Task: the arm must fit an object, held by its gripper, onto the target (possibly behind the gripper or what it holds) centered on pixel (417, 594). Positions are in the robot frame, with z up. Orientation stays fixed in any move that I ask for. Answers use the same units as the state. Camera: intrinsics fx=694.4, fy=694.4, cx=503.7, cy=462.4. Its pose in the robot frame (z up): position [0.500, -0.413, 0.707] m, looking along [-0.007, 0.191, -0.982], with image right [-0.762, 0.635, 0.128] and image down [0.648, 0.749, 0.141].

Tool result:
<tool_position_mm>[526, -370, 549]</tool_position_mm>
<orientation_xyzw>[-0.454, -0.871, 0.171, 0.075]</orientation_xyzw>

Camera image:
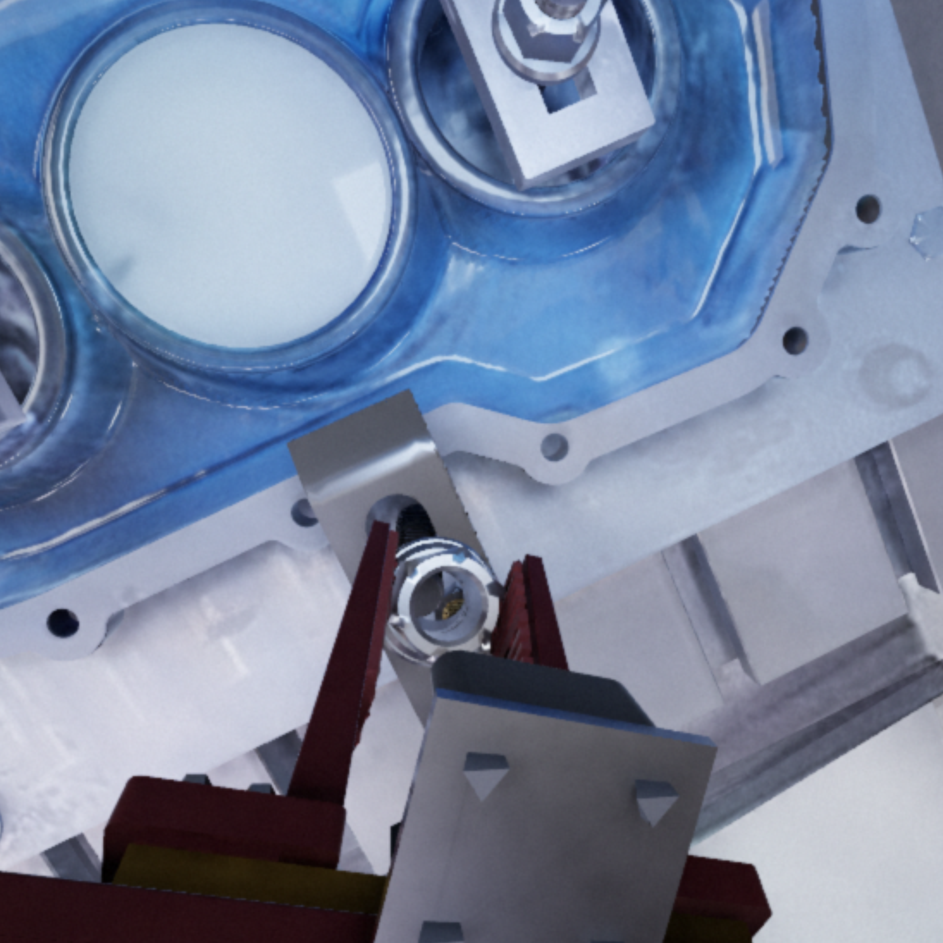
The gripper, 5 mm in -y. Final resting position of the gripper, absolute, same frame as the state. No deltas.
[526, -375, 549]
